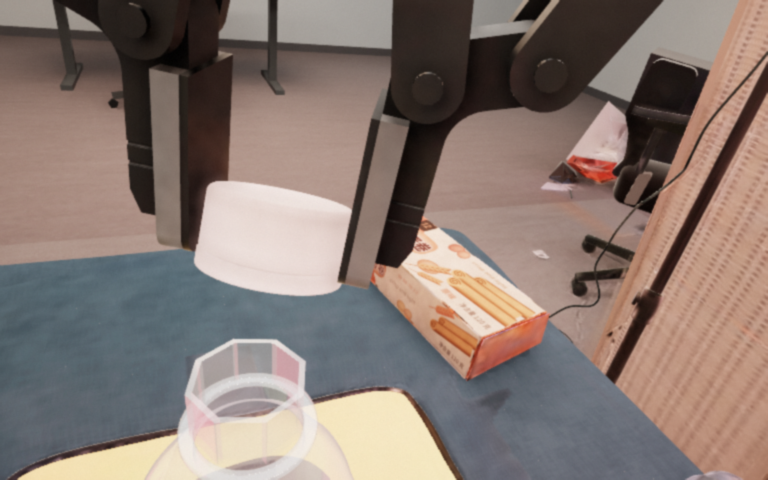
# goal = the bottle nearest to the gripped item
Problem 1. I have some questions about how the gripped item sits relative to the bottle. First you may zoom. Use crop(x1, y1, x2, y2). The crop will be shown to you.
crop(70, 140, 410, 480)
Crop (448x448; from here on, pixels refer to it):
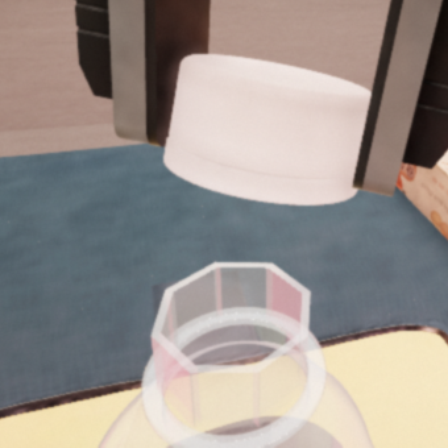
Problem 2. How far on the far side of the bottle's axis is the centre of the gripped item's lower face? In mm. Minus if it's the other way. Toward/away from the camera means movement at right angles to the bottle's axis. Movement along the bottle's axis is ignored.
11.0
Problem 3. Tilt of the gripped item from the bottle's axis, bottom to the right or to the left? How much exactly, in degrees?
10° left
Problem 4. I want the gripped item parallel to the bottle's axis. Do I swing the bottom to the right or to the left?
Right
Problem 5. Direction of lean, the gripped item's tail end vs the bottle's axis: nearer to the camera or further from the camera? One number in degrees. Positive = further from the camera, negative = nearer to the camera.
19
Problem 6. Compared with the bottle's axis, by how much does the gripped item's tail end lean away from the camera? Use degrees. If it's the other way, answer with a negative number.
19
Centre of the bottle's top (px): (234, 311)
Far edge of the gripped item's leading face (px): (256, 148)
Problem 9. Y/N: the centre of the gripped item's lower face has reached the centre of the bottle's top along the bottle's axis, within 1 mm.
No
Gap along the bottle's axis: 20.7 mm
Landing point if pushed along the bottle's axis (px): (263, 265)
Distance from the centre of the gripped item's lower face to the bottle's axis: 12.1 mm
